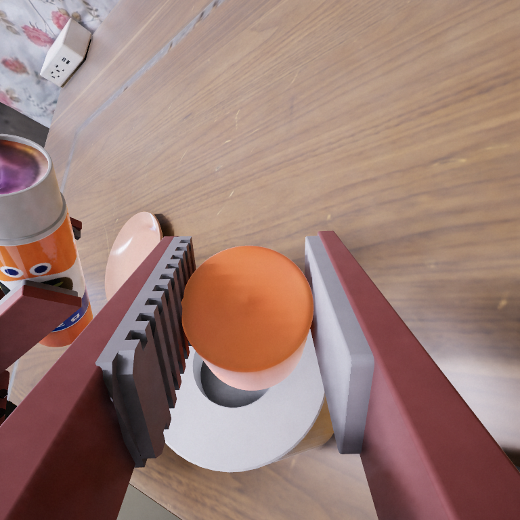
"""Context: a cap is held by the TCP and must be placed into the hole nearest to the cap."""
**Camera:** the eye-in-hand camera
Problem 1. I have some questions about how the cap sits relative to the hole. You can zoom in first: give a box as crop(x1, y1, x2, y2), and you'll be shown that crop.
crop(120, 220, 370, 470)
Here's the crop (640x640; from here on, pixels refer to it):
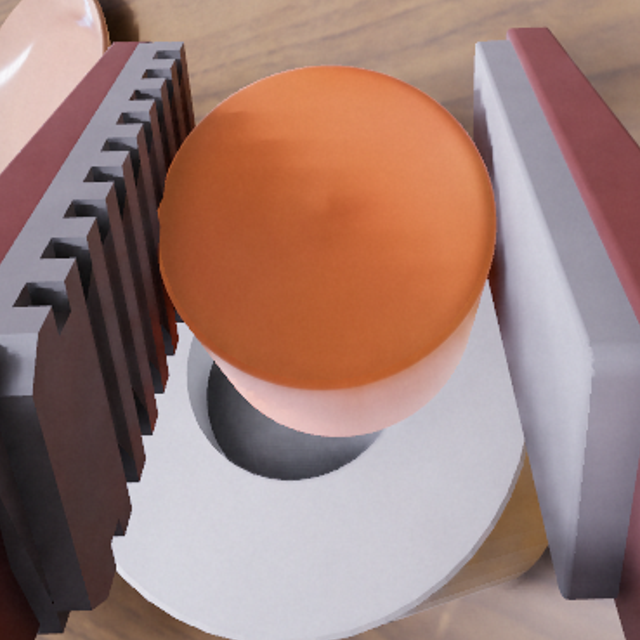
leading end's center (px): (340, 295)
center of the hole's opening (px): (295, 362)
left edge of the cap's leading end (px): (208, 296)
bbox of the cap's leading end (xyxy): [209, 173, 473, 437]
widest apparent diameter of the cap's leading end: 267 px
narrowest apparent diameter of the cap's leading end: 260 px
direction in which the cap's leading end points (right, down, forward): [0.03, 0.48, 0.88]
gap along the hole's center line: 38.9 mm
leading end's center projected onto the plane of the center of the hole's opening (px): (356, 384)

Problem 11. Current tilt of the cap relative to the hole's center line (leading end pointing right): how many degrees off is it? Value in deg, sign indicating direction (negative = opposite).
-1

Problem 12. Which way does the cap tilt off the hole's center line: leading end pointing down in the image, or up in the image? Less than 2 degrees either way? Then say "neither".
up

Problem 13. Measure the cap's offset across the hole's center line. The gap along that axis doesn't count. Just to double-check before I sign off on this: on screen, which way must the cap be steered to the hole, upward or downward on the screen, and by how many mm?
Upward, 3.3 mm

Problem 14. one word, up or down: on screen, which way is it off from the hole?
down

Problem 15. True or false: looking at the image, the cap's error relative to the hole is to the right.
True

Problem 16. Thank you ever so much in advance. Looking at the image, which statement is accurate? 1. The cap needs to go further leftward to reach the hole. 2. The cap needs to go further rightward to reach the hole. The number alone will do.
1
